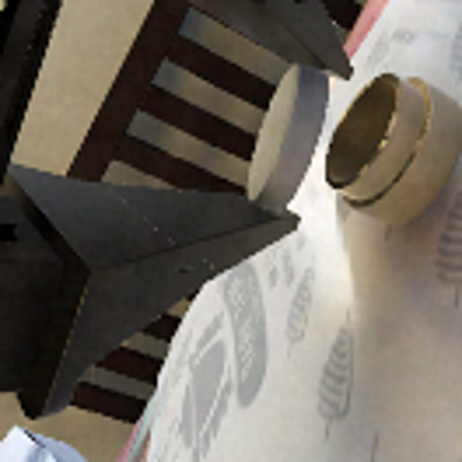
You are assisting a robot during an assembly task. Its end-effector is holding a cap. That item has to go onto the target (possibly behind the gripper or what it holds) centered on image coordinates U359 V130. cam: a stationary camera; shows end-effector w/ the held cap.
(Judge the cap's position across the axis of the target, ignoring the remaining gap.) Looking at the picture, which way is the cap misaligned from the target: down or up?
Down
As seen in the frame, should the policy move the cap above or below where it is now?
Above
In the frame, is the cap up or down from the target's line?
It's down from the line in the frame.
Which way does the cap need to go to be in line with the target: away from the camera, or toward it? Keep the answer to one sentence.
It needs to go toward the camera.
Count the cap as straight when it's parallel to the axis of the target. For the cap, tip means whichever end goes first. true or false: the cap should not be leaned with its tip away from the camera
false
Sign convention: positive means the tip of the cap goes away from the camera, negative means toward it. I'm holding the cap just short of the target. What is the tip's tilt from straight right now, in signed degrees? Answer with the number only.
-5.8
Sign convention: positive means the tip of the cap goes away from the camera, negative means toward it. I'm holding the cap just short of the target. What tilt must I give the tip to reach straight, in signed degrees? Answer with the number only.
5.8
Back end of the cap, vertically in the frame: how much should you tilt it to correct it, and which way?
8.3°, up
